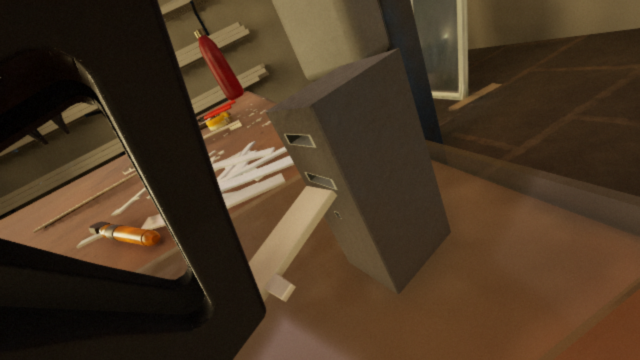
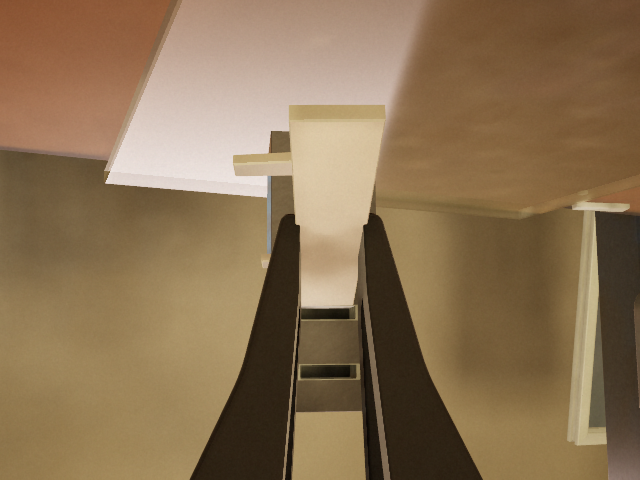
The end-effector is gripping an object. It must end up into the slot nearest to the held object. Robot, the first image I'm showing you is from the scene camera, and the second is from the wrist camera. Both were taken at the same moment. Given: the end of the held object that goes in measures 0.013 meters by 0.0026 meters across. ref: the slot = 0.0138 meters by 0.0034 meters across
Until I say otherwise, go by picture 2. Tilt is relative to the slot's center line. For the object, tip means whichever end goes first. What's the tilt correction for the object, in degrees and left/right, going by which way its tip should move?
6° left

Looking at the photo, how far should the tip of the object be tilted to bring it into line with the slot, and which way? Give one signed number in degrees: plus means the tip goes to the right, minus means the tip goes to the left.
-6°

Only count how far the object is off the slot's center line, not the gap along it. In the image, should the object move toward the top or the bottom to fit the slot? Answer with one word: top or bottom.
bottom

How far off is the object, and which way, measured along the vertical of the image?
2.8 mm toward the top

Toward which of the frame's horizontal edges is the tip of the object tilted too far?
Toward the bottom edge

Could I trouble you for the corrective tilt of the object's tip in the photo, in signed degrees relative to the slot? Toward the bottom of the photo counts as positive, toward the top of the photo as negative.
-13°
